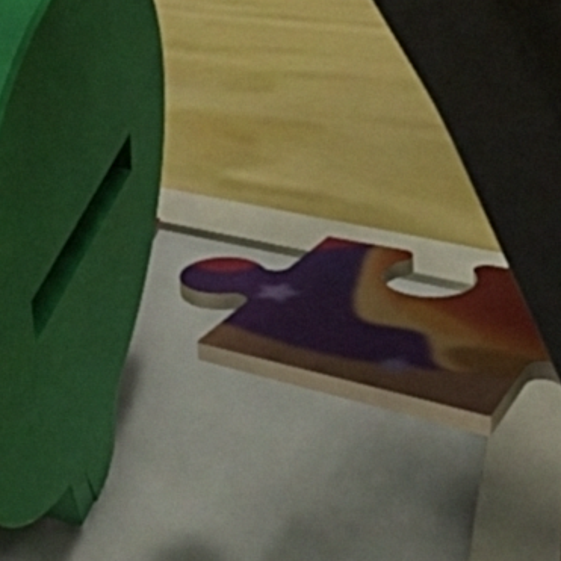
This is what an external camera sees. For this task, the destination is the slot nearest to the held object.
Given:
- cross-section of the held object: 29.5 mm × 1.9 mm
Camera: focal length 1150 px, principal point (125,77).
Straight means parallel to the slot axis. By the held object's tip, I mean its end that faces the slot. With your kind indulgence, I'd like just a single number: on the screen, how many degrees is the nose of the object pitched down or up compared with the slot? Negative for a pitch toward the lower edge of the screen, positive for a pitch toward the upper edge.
+2°
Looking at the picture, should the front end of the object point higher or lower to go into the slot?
lower
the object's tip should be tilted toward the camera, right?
yes
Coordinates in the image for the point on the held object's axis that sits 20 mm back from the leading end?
(348,309)
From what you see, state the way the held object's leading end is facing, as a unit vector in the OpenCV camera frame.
[-0.81, -0.08, 0.58]
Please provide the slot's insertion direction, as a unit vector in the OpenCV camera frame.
[-0.95, -0.12, 0.28]
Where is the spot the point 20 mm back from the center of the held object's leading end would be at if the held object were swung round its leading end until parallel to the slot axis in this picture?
(363,305)
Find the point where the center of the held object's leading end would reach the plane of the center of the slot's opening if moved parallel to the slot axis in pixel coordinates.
(90,257)
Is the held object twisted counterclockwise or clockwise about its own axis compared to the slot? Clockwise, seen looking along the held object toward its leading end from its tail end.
clockwise
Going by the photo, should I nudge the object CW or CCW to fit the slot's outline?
Nudge it 13° CCW.
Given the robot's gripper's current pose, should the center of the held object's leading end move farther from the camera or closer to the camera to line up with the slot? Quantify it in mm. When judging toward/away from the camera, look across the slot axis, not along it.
3 mm closer
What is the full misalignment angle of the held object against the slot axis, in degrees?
19
